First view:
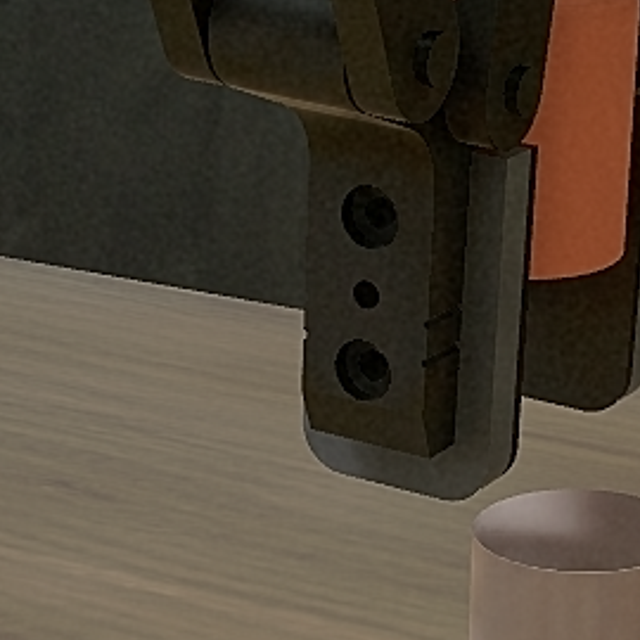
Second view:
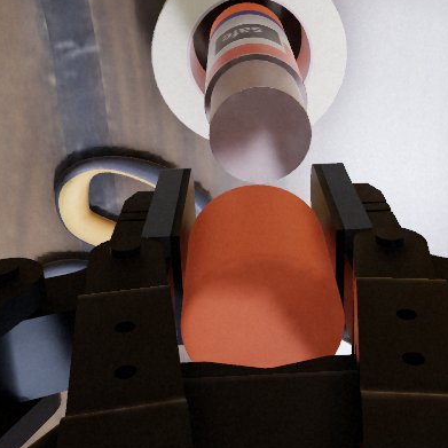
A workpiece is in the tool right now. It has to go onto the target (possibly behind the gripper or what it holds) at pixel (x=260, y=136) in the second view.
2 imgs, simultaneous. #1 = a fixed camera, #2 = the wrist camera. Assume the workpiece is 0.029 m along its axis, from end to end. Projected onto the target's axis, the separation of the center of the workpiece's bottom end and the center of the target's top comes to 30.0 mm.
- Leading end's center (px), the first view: (499, 242)
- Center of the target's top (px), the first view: (581, 528)
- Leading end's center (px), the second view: (256, 247)
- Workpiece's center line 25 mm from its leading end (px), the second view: (262, 317)
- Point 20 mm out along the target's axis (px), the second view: (265, 170)
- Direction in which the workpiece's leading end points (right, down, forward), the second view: [-0.05, -0.34, 0.94]
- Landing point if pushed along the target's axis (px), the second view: (251, 184)
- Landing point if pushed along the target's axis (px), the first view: (493, 500)
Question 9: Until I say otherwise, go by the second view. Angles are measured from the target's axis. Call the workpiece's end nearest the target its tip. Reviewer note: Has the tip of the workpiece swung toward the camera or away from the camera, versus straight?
The tip has swung 2° away from the camera.
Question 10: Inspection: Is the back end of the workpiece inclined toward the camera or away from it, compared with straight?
The back end is inclined 2° toward the camera.
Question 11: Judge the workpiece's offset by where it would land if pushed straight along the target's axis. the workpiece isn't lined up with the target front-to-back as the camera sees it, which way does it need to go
forward, toward the camera
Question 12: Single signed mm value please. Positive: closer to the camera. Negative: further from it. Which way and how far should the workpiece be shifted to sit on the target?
12.0
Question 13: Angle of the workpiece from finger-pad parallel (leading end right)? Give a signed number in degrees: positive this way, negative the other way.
0
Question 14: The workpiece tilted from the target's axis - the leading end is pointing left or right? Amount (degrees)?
0°
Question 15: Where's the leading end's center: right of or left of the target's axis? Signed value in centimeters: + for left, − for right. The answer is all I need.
0.34
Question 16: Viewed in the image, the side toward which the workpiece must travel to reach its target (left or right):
Right
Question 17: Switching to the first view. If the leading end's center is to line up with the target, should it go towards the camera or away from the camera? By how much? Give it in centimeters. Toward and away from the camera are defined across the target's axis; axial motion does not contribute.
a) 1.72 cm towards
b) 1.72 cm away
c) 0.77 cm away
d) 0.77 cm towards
d
